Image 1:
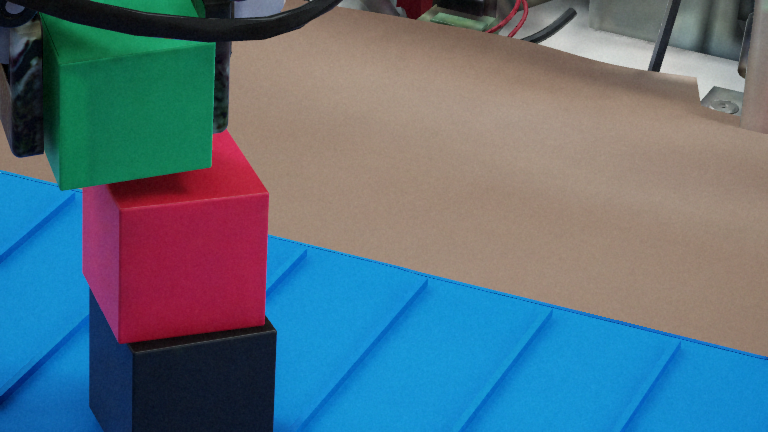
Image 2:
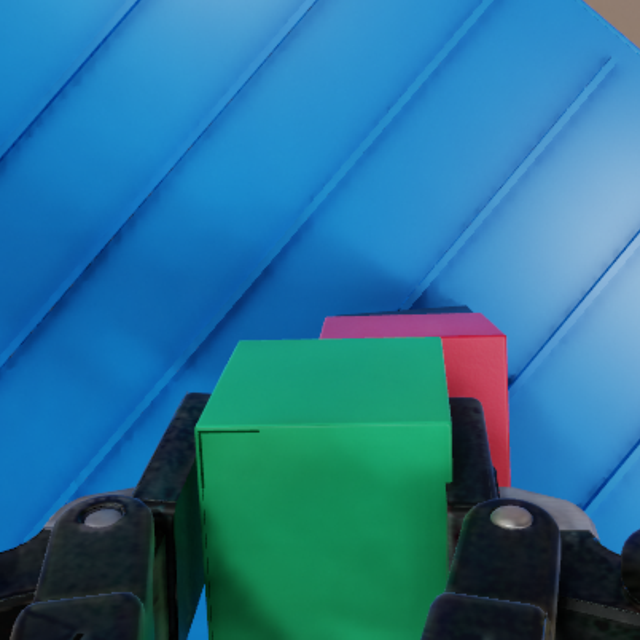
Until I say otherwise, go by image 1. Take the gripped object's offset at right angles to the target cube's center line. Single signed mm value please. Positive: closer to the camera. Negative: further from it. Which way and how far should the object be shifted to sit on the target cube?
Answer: -1.2

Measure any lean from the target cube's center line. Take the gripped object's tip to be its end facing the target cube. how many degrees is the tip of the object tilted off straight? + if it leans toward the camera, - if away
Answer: -12°

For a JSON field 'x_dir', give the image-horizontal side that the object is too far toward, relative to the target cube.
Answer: left

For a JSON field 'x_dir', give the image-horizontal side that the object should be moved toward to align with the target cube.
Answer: right

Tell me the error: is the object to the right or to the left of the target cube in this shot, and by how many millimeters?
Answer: To the left, 13.4 millimeters
